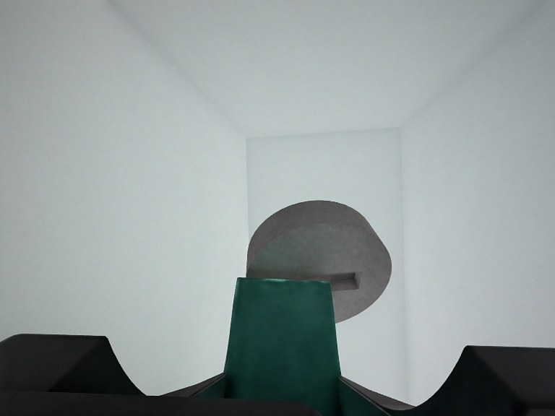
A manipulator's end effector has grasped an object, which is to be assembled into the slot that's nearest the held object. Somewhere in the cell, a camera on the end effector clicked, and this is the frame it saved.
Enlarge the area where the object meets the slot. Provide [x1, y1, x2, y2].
[130, 126, 420, 416]
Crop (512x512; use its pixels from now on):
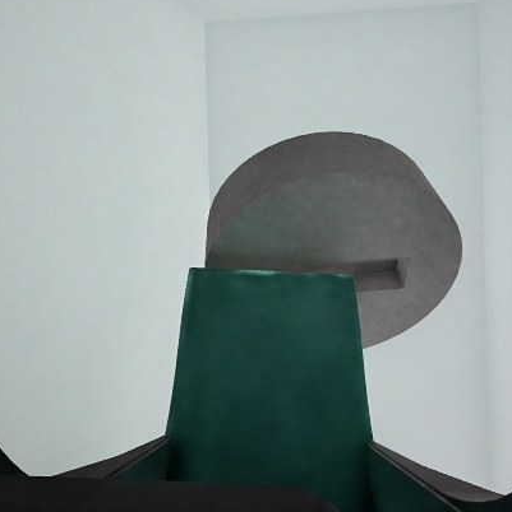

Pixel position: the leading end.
(270, 283)

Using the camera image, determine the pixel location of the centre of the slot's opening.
(333, 279)

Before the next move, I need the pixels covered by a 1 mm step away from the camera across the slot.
1.5

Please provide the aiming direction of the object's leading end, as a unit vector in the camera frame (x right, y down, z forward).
[0.03, -0.61, 0.79]

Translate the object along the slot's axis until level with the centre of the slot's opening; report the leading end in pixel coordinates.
(268, 267)

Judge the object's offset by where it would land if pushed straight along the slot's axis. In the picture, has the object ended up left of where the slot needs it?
Yes

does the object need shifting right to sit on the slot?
yes

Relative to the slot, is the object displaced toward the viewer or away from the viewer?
Toward the viewer

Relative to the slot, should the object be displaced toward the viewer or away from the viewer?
Away from the viewer

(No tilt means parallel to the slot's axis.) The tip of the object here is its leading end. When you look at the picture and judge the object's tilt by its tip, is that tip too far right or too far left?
The tip is too far right.

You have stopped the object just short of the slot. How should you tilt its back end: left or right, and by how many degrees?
Right, 7°

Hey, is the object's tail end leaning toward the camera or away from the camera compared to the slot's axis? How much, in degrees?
Away, 6 degrees

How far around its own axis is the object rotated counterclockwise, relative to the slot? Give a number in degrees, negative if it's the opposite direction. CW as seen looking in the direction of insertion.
-4

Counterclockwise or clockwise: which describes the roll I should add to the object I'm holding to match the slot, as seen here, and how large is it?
Counterclockwise, 4°.

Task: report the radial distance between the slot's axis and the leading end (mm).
32 mm
